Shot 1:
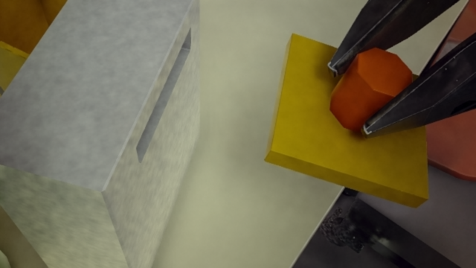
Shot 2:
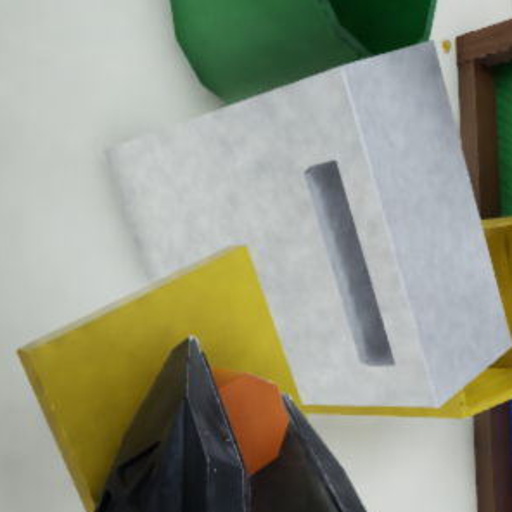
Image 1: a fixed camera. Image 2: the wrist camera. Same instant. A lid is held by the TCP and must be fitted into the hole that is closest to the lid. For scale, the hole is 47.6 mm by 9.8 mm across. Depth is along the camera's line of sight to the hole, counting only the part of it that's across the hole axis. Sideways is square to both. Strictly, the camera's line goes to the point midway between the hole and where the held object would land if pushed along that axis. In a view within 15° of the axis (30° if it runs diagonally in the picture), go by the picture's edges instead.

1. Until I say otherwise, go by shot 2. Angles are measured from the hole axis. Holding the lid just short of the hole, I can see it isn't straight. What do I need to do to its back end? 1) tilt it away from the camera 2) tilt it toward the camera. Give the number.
2

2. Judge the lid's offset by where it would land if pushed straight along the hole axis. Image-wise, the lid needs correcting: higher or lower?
Higher
